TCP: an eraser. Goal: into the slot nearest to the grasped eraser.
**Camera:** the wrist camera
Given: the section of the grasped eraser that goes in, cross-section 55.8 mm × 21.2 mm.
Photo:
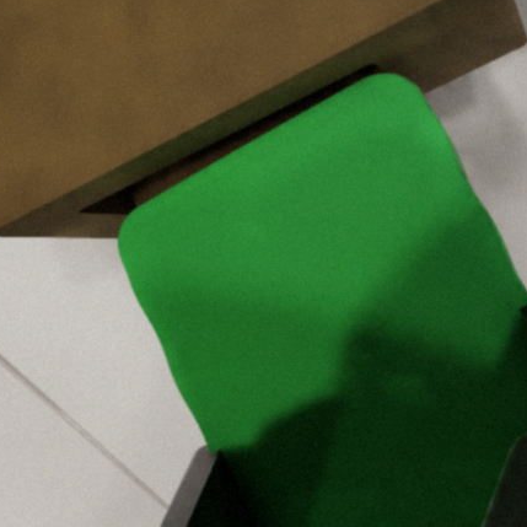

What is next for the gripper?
Swing the eraser's back end 4° left, pivoting on its leading end. Roll it 5° counterclockwise, as seen from its back end. Shift the eraser 3.3 mm left and 3.0 mm to the far side. Then push it straight in.
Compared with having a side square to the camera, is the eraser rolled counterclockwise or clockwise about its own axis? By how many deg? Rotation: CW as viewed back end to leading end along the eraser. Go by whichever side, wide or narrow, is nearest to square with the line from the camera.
Counterclockwise, 10°
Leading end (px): x=262, y=151
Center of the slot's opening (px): x=240, y=148
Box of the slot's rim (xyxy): [76, 61, 402, 216]
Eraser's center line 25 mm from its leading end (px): x=329, y=284
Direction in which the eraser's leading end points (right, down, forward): [-0.43, -0.88, 0.18]
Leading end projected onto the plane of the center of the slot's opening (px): x=256, y=137
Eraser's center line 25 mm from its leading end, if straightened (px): x=318, y=289
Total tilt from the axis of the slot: 5°
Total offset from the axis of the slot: 4.5 mm
